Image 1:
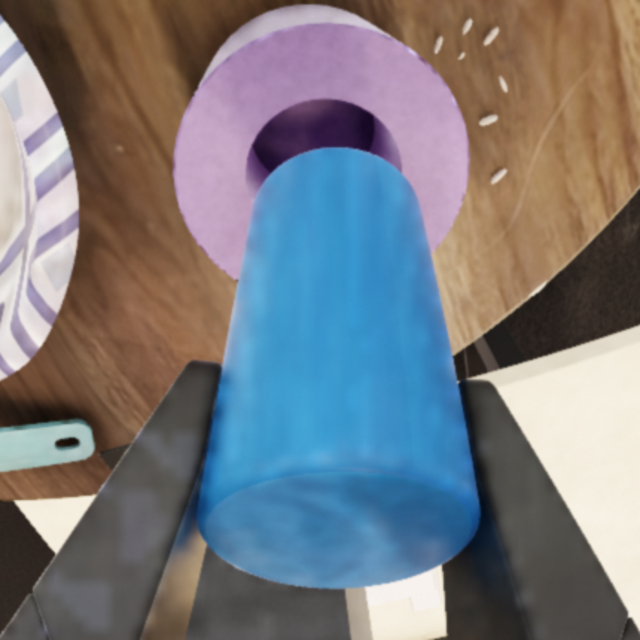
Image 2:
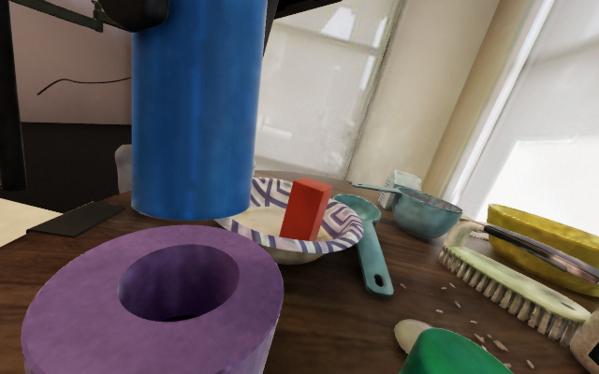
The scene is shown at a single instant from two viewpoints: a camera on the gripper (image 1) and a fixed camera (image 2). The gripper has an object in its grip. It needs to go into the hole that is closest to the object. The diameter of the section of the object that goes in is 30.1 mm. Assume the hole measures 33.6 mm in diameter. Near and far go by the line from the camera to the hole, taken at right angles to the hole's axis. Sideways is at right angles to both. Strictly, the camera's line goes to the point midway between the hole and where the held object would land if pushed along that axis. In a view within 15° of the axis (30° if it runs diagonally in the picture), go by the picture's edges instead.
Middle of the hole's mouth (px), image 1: x=324, y=175
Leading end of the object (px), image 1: x=336, y=220
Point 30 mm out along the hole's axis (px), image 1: x=340, y=236
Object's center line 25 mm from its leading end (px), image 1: x=338, y=317
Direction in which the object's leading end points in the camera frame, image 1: [0.03, -0.57, 0.82]
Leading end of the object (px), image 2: x=197, y=205
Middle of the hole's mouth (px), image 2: x=186, y=274
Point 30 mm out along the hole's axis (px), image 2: x=197, y=187
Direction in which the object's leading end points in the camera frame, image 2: [-0.11, 0.98, 0.15]
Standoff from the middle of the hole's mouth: 0.0247 m
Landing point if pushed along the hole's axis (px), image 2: x=188, y=274
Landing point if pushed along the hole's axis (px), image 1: x=324, y=173
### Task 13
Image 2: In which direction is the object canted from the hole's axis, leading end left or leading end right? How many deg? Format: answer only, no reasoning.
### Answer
4.6° right
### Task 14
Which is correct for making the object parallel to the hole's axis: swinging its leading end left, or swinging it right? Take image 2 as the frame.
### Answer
Left
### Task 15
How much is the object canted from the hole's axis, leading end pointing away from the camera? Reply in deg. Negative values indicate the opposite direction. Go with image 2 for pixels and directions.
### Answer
-9.7
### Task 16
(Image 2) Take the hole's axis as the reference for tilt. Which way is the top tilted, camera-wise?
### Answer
Away from the camera.
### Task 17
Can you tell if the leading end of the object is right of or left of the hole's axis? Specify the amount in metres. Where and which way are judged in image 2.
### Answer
0.0005 m right
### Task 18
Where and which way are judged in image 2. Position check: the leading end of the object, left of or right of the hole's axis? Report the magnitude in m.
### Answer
0.0005 m right
